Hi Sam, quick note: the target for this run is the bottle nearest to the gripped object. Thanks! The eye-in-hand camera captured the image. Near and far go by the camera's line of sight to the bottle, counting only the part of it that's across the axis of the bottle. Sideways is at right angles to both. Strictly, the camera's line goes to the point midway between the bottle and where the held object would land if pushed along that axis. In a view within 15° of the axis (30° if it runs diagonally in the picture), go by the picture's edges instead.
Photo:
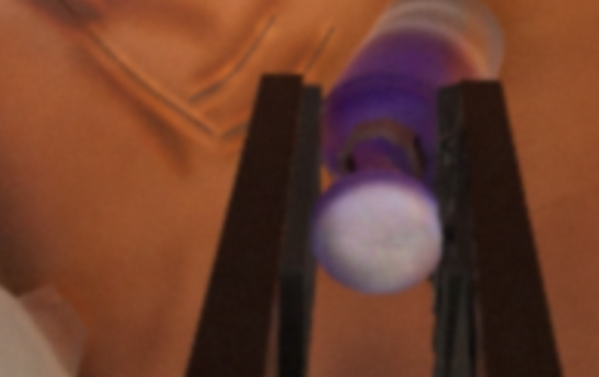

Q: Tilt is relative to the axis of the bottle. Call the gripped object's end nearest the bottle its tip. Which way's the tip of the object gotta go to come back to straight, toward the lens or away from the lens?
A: Toward

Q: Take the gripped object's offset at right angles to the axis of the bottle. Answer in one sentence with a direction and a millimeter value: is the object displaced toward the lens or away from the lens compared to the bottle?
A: It is displaced 4 mm toward the lens.

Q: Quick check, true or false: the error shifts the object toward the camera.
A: True

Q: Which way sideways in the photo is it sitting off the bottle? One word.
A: right

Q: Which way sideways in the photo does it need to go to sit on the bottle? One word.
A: left

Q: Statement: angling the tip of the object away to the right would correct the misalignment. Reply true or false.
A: true

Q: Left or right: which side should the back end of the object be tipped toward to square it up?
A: Left

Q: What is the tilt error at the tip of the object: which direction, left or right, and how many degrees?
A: Left, 11°
